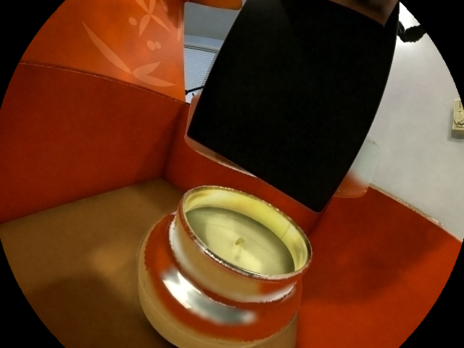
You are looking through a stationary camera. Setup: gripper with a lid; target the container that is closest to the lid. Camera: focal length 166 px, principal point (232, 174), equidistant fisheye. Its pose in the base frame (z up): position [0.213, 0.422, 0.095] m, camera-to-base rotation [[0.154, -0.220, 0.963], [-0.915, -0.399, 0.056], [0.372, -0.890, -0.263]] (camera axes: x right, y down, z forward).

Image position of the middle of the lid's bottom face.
(278, 154)
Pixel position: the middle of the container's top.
(251, 220)
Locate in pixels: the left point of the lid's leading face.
(199, 133)
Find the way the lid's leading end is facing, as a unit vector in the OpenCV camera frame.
[-0.20, 0.92, 0.34]
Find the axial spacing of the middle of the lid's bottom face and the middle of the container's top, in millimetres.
28.1 mm
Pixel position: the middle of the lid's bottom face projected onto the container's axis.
(283, 156)
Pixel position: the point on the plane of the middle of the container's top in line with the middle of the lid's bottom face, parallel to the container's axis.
(246, 220)
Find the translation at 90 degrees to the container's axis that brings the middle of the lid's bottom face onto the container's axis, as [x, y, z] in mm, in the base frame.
[1.6, -2.2, 0.0]
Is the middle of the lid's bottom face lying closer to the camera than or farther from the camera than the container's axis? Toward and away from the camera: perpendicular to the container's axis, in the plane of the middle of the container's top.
closer
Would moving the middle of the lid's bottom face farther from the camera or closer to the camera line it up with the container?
farther
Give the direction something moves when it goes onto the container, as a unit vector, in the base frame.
[0.00, 0.00, -1.00]
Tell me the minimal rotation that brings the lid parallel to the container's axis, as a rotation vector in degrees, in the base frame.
[10, 5, 0]
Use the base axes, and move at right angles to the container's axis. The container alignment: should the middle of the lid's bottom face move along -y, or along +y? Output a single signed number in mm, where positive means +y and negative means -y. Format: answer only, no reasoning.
-2.2
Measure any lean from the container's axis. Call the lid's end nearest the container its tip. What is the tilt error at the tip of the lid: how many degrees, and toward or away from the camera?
7.0° away from the camera
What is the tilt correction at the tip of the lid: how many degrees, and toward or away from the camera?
7.0° toward the camera
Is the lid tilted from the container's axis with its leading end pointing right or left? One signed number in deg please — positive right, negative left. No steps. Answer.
8.6
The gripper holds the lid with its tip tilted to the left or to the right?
The tip is tilted to the right.
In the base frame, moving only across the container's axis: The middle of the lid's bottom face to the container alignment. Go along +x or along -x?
+x
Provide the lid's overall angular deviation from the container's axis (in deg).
11.1°
